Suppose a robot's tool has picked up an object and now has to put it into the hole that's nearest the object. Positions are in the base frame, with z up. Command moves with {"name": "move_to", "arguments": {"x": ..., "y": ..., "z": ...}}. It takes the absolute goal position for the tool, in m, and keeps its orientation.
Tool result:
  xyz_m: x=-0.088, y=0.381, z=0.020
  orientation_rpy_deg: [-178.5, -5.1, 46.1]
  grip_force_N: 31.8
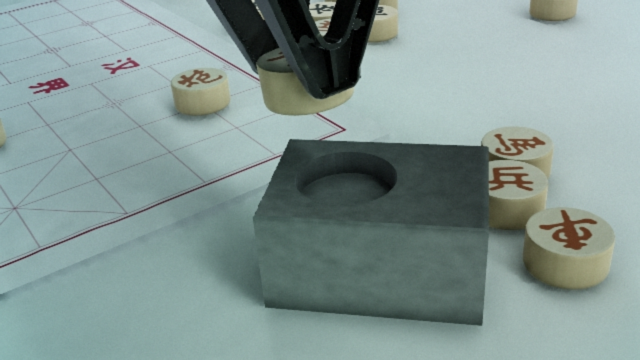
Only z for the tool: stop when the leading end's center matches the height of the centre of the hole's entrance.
{"name": "move_to", "arguments": {"x": -0.088, "y": 0.381, "z": -0.004}}

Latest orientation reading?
[-178.5, -5.1, 46.1]
